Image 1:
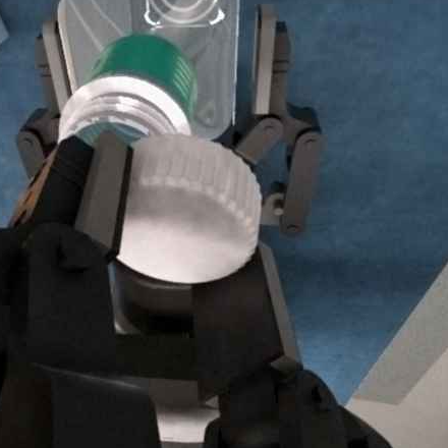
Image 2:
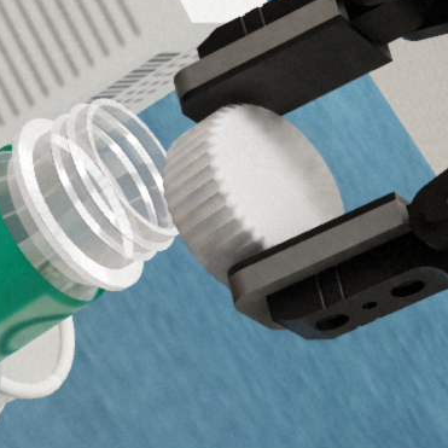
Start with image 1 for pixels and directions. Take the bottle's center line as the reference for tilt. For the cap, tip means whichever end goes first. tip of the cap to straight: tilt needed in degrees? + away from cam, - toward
+11°

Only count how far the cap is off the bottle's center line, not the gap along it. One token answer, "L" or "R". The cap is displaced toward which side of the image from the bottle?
R

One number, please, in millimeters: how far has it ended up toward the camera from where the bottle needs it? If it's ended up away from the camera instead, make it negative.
+5.1 mm

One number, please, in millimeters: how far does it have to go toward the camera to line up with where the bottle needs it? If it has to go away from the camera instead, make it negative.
-5.1 mm
